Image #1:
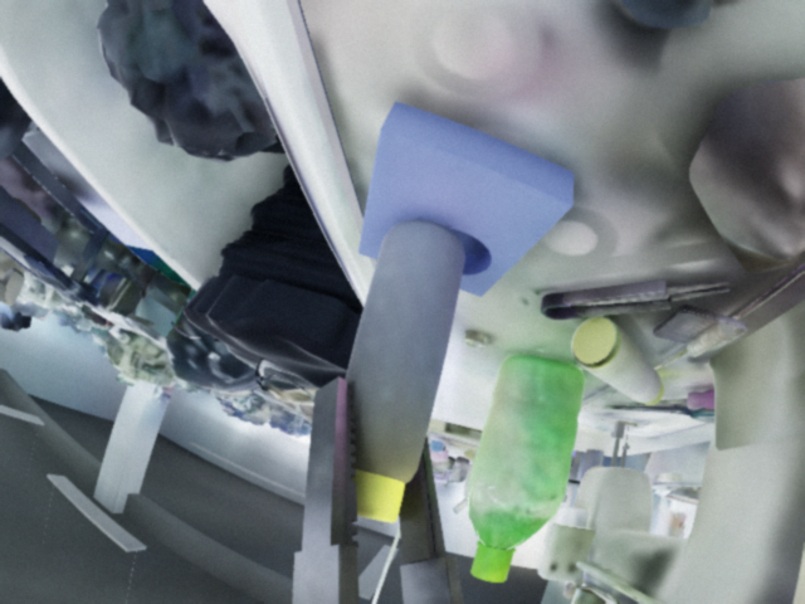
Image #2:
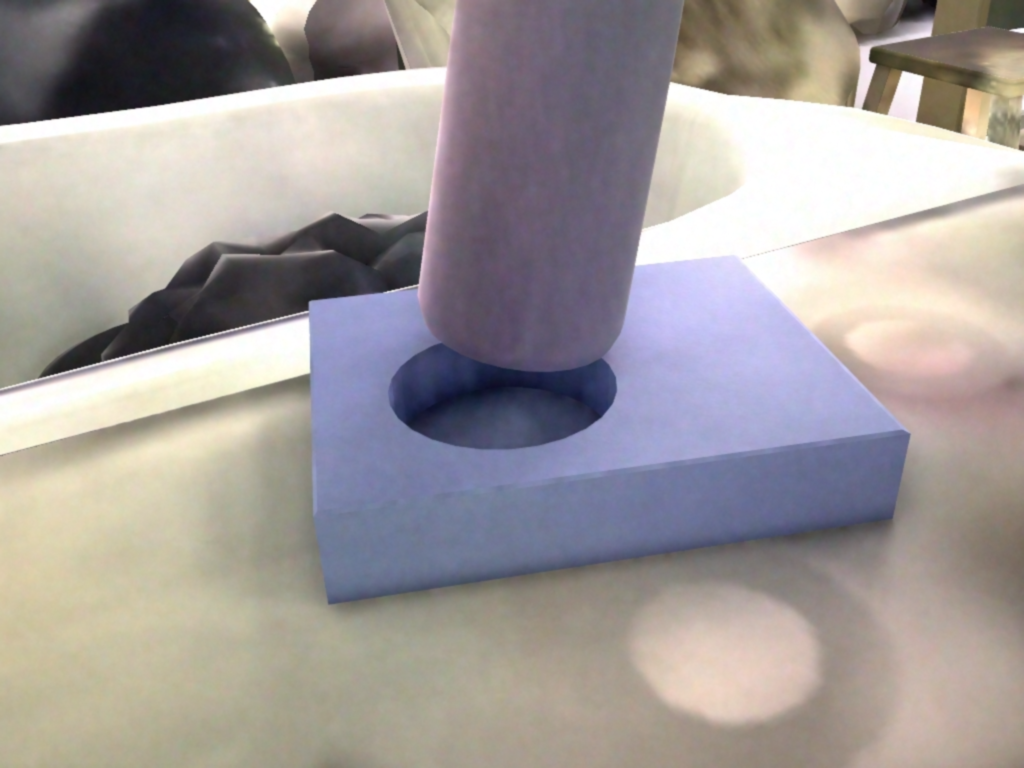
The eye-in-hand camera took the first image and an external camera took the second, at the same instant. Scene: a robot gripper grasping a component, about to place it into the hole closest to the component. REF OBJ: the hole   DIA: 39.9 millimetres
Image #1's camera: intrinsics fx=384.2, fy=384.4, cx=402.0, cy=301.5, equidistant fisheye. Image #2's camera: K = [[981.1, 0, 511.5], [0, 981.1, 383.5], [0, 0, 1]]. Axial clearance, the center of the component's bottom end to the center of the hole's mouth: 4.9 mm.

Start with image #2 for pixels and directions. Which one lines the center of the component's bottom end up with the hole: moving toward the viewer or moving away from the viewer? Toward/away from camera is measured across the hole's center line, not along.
toward

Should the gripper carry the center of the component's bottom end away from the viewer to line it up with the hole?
no

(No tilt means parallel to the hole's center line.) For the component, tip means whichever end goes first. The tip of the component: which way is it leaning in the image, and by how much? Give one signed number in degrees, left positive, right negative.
10°

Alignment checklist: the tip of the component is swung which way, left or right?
left

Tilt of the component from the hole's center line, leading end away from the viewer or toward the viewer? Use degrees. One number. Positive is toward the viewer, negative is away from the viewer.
-1
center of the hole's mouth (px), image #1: (450, 253)
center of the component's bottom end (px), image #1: (424, 246)
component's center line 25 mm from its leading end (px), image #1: (413, 291)
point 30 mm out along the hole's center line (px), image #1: (434, 309)
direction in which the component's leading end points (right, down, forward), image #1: [0.21, -0.83, 0.52]
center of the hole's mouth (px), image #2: (502, 384)
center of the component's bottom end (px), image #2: (518, 323)
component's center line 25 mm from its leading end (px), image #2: (538, 195)
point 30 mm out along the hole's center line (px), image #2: (495, 223)
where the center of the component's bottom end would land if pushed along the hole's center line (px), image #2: (519, 346)
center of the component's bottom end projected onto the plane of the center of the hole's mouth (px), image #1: (427, 238)
